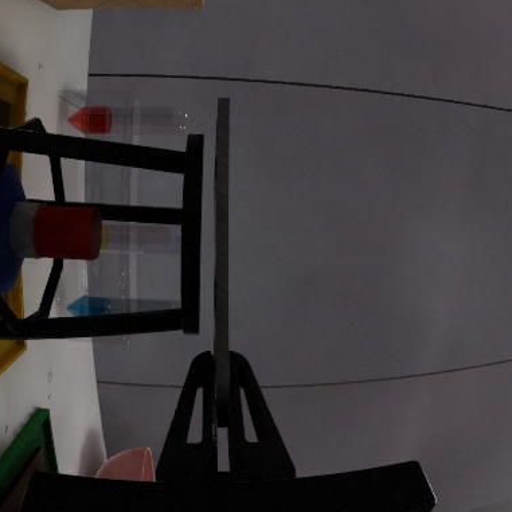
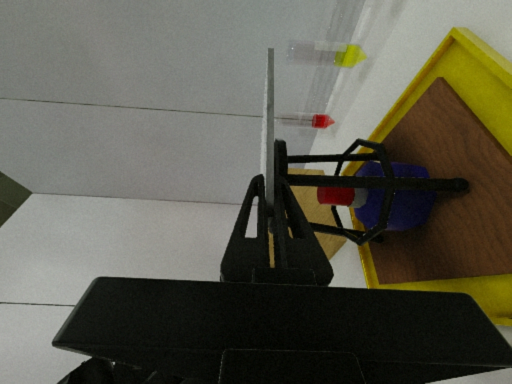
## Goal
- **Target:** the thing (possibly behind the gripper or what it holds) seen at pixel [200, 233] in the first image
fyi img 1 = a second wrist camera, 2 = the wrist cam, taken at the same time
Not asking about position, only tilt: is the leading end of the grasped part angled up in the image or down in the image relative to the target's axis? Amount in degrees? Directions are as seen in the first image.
down, 0.8°
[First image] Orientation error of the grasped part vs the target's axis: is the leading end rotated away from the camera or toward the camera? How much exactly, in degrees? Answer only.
away, 1.2°
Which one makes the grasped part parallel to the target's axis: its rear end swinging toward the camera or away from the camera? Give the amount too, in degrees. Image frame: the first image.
away, 1.2°
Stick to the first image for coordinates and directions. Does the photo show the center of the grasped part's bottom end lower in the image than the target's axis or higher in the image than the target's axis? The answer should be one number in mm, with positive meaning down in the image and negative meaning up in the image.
15.2
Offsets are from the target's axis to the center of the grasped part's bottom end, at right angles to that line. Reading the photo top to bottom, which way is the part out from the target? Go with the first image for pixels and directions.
Toward the bottom
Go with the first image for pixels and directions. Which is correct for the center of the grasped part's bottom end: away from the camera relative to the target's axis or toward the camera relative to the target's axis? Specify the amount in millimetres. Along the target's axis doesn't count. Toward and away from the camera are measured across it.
away, 17.7 mm
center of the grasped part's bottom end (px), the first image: [214, 265]
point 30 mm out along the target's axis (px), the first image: [264, 235]
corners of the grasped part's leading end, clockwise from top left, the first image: [218, 97], [217, 427], [213, 364], [214, 174]
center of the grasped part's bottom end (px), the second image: [266, 163]
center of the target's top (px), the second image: [271, 186]
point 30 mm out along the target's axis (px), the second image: [242, 185]
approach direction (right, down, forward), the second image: [1.00, 0.06, 0.01]
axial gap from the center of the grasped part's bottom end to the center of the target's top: 7.1 mm
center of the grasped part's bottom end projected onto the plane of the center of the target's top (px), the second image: [274, 163]
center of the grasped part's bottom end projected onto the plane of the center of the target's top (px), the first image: [200, 265]
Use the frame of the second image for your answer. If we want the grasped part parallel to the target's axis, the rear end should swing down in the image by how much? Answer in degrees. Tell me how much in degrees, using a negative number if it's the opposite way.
-1.4
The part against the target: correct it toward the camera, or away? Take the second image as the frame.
away
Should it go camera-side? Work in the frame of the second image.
No.
